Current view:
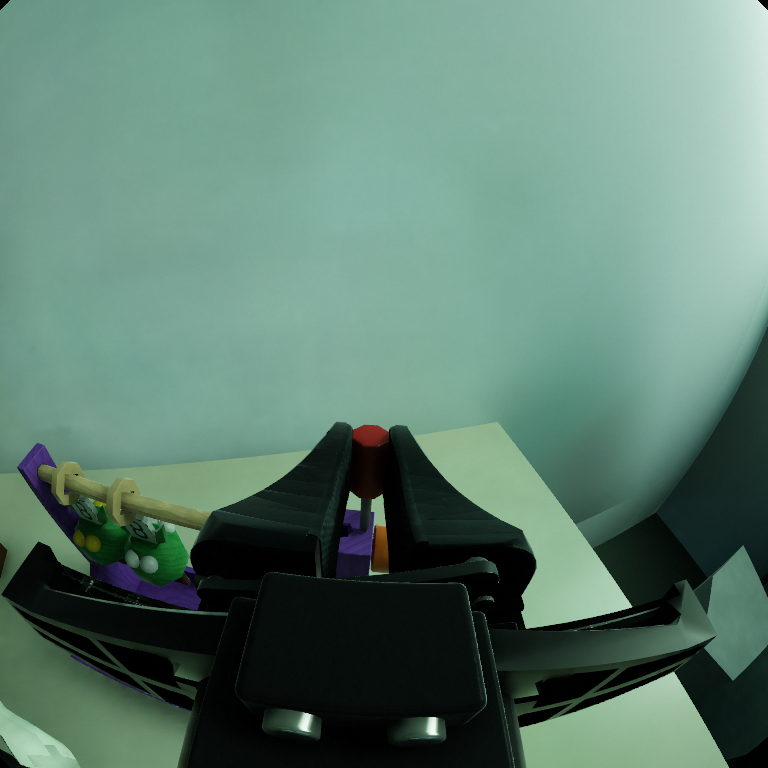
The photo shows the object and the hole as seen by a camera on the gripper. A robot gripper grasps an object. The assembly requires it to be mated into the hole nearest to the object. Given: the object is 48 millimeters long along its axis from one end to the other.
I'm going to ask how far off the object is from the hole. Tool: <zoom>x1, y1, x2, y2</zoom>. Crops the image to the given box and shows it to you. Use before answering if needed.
<zoom>320, 450, 430, 560</zoom>
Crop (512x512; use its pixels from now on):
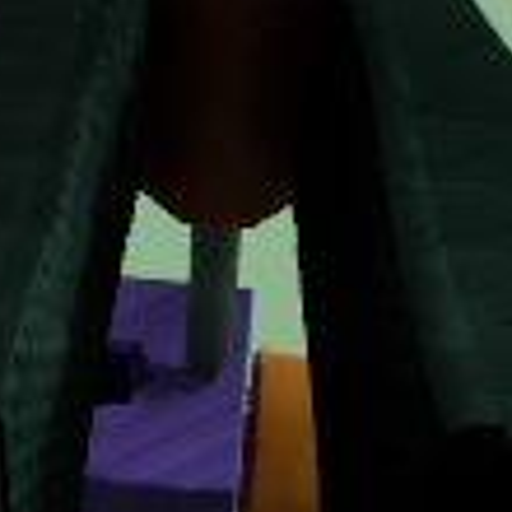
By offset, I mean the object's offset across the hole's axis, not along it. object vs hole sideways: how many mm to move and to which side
8.5 mm, left
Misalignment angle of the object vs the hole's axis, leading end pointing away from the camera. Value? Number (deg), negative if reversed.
-8
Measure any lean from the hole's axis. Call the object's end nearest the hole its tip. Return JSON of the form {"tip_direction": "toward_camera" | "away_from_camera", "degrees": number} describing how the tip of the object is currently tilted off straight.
{"tip_direction": "toward_camera", "degrees": 8}
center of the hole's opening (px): (109, 371)
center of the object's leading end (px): (206, 376)
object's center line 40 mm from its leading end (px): (230, 16)
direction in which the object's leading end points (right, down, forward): [-0.08, 0.89, 0.44]
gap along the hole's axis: 0.6 mm
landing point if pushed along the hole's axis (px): (206, 380)
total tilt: 8°
